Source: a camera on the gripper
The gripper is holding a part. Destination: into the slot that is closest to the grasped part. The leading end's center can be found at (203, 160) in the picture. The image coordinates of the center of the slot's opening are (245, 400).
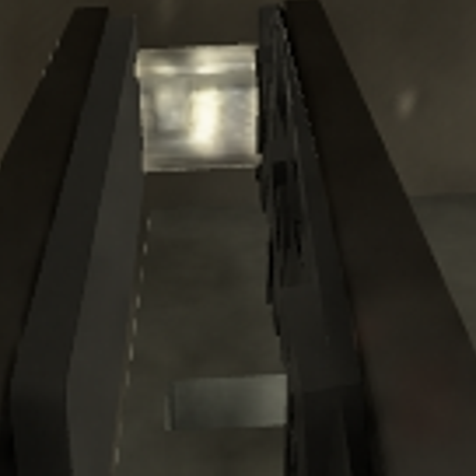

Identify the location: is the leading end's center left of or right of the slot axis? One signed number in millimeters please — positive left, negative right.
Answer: 3.3
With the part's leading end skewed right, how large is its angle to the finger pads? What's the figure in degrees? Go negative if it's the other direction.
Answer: 0
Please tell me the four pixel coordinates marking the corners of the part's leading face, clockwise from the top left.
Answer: (133, 151), (271, 144), (275, 168), (131, 176)
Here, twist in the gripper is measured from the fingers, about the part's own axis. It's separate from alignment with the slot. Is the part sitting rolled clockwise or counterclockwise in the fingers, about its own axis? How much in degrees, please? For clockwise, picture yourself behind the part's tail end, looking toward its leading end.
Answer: counterclockwise, 1°
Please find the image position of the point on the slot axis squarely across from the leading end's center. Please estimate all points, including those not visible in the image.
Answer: (232, 156)
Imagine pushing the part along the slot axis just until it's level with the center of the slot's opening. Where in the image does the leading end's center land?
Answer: (217, 405)
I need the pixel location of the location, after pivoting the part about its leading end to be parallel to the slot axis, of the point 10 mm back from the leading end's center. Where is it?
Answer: (198, 74)
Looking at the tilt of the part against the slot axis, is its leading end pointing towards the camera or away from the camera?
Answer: away
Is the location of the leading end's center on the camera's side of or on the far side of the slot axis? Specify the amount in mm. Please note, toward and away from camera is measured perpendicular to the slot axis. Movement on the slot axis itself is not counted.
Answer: camera's side, 0.4 mm
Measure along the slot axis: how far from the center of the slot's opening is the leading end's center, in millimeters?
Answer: 30.3 mm
